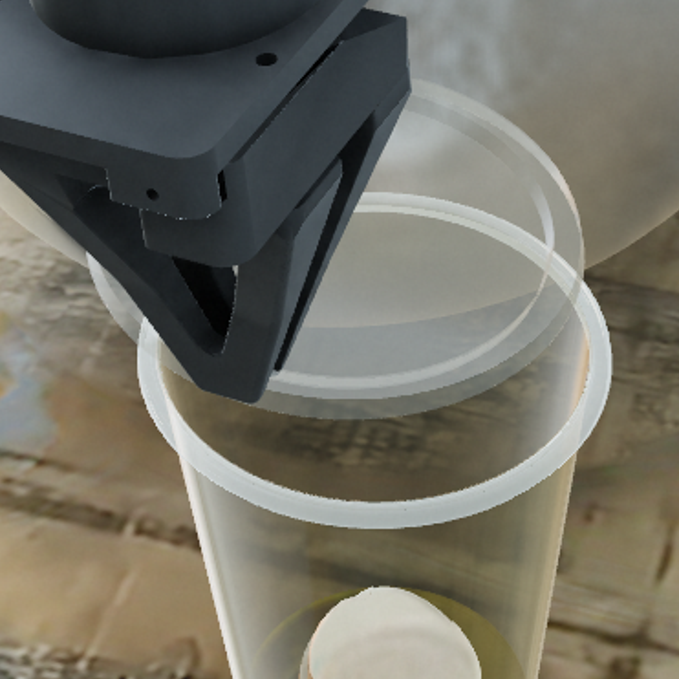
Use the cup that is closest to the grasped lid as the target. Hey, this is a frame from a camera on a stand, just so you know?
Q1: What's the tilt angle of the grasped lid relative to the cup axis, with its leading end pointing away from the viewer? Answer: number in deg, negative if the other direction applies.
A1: 2
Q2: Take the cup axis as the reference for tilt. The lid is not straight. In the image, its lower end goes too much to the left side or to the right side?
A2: left
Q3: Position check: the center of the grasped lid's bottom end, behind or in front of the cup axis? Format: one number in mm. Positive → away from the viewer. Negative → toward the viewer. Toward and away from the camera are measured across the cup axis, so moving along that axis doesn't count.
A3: 10.6
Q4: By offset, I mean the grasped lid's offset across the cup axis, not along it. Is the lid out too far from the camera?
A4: Yes
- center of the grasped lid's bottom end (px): [336, 236]
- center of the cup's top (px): [375, 340]
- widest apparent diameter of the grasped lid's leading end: 498 px
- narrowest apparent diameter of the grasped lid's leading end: 340 px
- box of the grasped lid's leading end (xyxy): [86, 78, 584, 419]
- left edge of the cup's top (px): [136, 338]
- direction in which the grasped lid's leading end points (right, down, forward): [-0.08, 0.72, 0.68]
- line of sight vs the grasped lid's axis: 47°
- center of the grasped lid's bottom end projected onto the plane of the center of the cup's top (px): [336, 308]
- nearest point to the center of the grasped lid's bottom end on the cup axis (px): [376, 267]
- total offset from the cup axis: 13.9 mm
